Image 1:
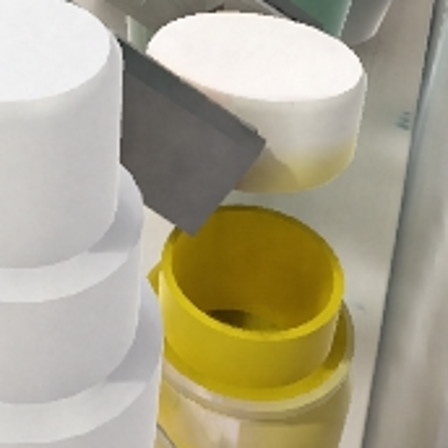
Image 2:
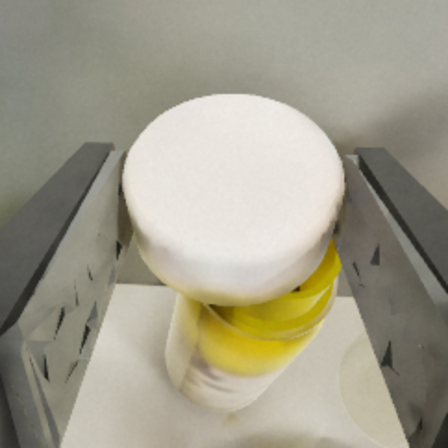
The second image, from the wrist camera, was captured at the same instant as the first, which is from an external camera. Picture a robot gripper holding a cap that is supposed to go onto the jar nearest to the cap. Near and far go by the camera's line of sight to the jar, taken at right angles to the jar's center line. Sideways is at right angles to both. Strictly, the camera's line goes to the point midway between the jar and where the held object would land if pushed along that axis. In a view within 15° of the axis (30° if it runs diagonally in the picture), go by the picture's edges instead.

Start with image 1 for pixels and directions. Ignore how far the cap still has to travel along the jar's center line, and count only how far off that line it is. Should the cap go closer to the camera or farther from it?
Closer
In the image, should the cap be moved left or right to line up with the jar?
Right
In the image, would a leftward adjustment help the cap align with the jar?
No
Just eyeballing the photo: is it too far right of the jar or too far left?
It's too far left.
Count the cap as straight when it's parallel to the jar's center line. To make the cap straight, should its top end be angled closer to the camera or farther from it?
It should be angled closer to the camera.
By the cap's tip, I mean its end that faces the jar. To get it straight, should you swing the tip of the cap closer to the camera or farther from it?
farther
